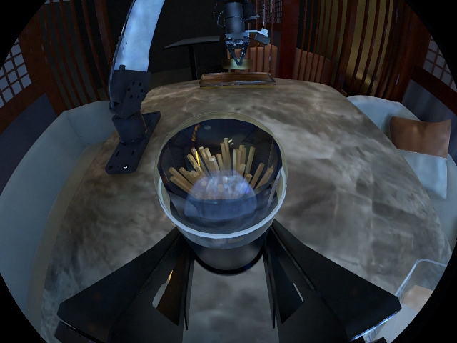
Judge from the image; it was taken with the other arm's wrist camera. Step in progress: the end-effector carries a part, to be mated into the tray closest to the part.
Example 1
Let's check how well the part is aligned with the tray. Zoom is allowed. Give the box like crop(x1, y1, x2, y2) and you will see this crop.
crop(170, 20, 290, 140)
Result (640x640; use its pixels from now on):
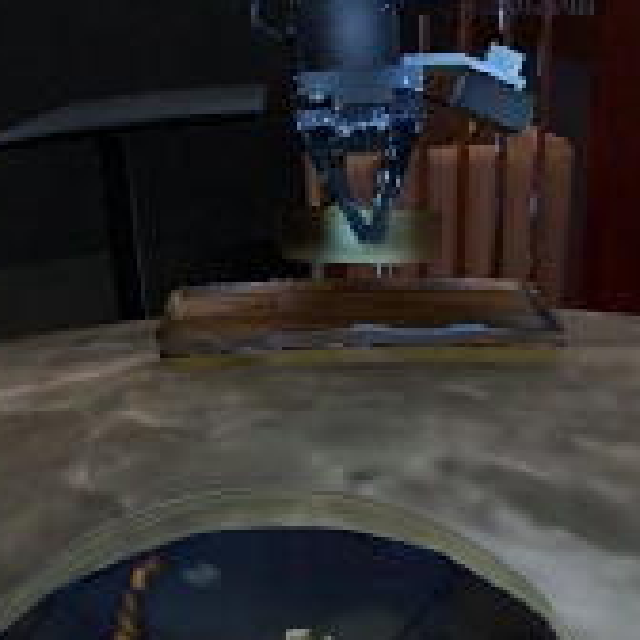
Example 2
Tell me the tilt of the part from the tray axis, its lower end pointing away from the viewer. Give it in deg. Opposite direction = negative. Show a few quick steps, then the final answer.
If it were straight, the part would be seen about 76° from end-on
It's seen about 86° from end-on
Its top leans 86 - 76 = 10° away from the viewer, so its lower end points toward the viewer
Answer: -10
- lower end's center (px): [360, 257]
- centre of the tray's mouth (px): [357, 300]
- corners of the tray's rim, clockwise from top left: [177, 289], [523, 281], [562, 329], [159, 337]
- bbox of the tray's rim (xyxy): [159, 281, 562, 337]
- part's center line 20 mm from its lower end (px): [360, 227]
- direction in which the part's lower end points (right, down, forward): [0.01, 0.78, 0.62]
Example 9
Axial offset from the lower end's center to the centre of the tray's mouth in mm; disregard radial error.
Hard to tell from this far: about 14 to 76 mm. A closer look would help.
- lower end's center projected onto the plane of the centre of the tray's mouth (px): [360, 299]
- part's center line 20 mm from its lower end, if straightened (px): [360, 228]
